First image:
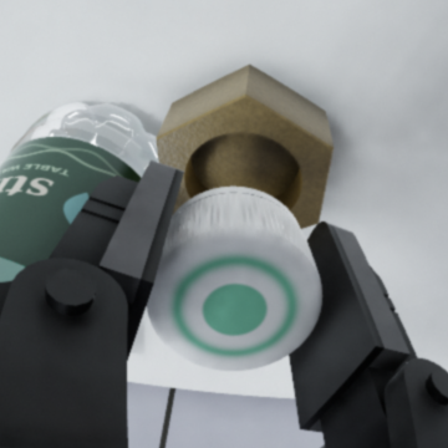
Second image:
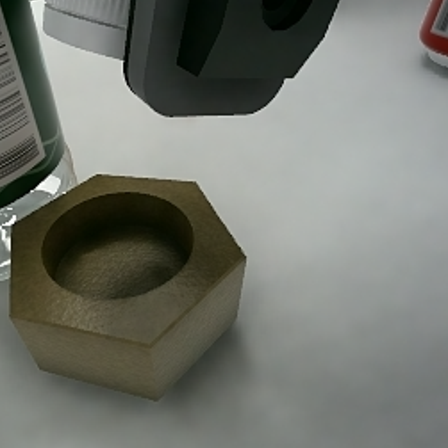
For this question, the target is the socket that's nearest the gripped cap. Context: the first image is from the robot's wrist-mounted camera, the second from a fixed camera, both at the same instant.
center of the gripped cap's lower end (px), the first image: (232, 254)
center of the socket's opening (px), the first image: (242, 183)
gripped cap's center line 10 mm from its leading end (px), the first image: (233, 280)
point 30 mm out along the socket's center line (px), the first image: (234, 260)
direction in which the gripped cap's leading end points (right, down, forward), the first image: [-0.01, -0.47, 0.88]
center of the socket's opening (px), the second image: (116, 237)
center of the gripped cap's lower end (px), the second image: (132, 48)
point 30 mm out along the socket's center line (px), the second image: (93, 113)
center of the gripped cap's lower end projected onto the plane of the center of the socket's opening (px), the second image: (148, 215)
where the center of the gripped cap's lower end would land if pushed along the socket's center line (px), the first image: (244, 154)
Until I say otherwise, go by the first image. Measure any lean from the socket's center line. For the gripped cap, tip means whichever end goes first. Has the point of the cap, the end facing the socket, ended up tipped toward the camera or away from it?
Away from it
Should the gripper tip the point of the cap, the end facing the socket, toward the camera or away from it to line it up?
Toward the camera
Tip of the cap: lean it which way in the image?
Right
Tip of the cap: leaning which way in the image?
Left
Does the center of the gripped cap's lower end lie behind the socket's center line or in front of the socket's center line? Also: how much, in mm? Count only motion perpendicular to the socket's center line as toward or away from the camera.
10.3 mm in front
